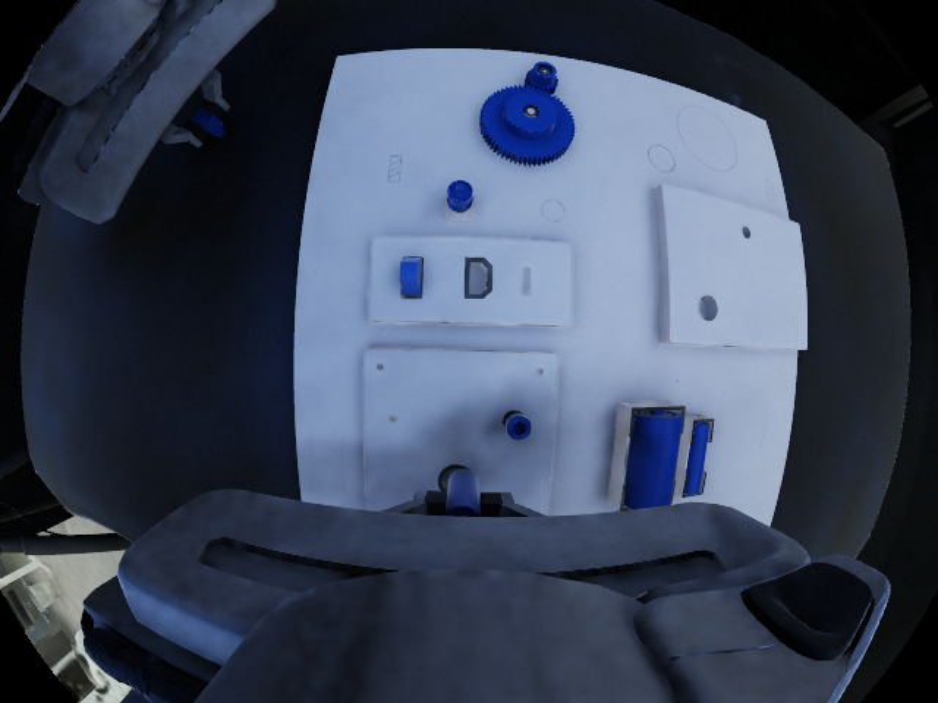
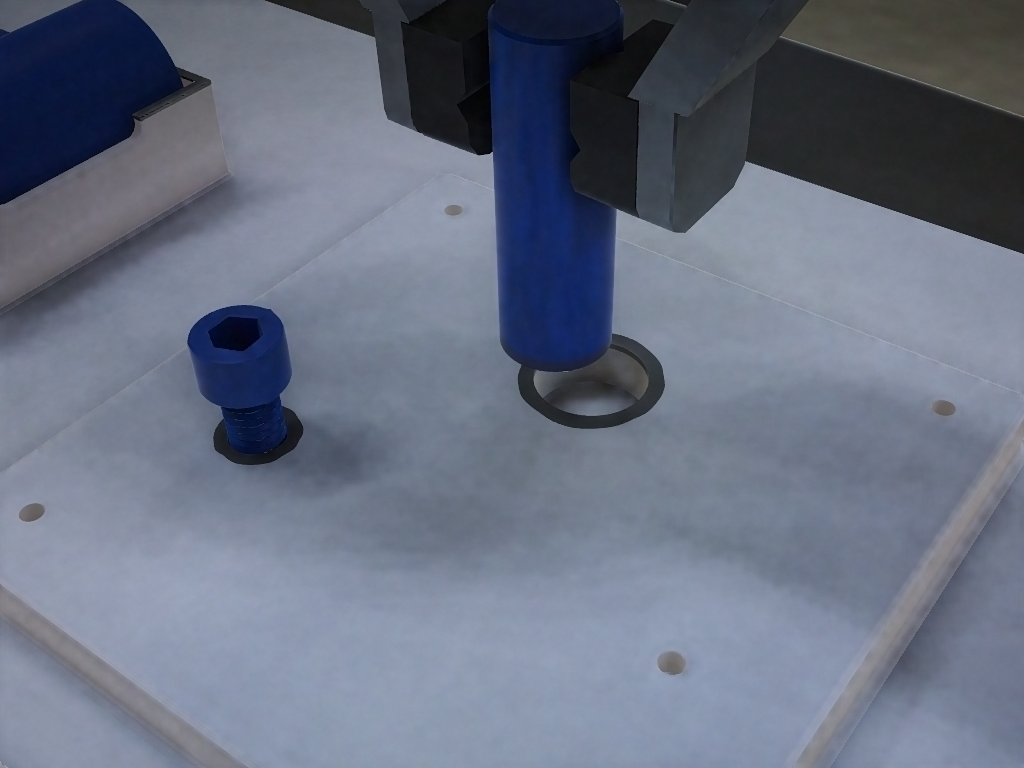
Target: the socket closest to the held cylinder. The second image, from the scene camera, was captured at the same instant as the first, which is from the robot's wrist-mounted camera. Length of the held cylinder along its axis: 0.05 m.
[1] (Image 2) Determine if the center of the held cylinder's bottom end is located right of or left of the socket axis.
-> left
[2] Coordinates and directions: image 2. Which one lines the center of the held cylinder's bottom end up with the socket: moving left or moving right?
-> right
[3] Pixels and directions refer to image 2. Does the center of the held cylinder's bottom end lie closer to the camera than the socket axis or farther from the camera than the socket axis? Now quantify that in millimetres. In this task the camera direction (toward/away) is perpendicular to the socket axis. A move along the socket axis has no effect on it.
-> 1.1 mm closer
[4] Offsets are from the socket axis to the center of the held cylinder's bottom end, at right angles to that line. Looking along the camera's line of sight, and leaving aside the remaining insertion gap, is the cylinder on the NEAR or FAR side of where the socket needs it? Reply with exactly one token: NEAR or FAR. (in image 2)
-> NEAR
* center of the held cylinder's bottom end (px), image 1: x=463, y=481
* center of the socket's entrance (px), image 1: x=456, y=482
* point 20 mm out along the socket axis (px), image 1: x=456, y=495
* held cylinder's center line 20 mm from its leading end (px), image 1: x=463, y=495
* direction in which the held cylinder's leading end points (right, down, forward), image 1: [-0.01, -0.01, 1.00]
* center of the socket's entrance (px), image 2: x=590, y=377
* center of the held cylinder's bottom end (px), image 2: x=555, y=338
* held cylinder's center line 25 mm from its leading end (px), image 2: x=555, y=190
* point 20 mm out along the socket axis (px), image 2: x=593, y=267
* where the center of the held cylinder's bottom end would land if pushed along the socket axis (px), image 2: x=555, y=381
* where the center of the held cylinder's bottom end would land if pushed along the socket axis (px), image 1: x=463, y=476
